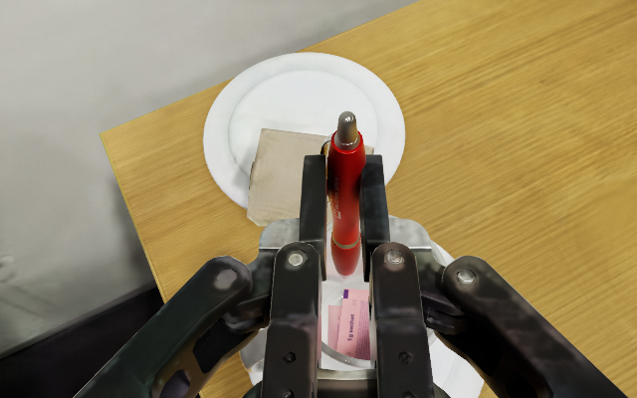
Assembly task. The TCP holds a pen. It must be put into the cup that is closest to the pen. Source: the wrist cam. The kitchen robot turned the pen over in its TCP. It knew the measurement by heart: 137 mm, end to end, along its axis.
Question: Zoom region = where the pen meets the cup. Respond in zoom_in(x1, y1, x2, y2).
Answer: zoom_in(180, 68, 510, 398)
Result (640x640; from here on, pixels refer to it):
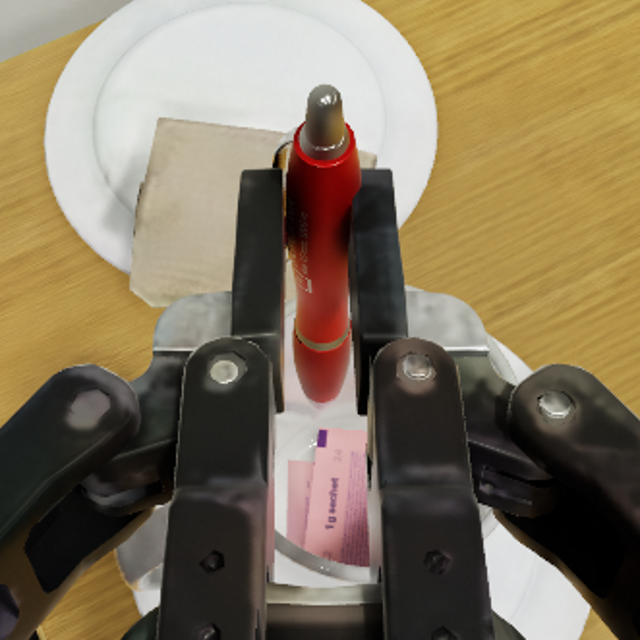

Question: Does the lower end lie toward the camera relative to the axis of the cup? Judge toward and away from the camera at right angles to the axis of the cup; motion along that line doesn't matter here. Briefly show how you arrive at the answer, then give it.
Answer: Lower end at (321, 402), cup at (370, 419)
Gap along the axis ≈ 25.8 mm
Pushed straight in, it lands at (320, 431)
Its miss has a component of 17.9 px toward the camera
Scale that way ≈ 3.38 px/mm
Offset = 17.9 / 3.38 = 5.3 mm
So: yes

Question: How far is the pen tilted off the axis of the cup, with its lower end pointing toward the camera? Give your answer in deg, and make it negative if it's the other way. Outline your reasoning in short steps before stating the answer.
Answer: Lower end at (321, 402)
50 mm back along its center line: (322, 327)
If it were straight, that would be at (324, 330)
The difference has a component of 2.6 px away from the camera
At about 4.21 px/mm, that's 2.6 / 4.21 = 0.6 mm
Its top leans asin(0.6 / 50) = 1° that way, so its lower end points toward the camera
So: +1

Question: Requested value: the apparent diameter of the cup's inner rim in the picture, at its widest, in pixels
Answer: 289 px

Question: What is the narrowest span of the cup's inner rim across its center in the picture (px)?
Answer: 275 px

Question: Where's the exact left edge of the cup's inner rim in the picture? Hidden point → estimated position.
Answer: (227, 401)

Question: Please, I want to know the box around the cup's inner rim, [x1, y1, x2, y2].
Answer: [228, 288, 517, 566]

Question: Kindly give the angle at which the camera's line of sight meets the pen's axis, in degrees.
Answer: 19°

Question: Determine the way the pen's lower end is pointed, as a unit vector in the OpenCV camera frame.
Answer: [0.04, 0.46, 0.89]
